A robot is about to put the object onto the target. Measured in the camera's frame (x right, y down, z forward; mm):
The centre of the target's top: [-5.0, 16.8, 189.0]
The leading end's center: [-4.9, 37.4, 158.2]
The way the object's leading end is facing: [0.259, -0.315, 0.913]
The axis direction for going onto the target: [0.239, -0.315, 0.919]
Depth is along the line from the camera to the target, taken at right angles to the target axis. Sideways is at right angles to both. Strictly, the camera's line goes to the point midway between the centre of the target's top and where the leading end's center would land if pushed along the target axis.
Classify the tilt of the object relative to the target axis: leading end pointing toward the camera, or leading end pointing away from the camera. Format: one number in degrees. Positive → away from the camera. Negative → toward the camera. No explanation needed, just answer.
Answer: -0.6
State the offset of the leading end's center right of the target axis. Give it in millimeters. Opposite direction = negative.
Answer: 12
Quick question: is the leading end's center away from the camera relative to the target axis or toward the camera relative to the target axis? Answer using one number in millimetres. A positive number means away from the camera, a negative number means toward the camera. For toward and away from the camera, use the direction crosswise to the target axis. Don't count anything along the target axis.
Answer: 4
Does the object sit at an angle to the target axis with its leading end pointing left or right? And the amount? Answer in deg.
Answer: 1.0° right
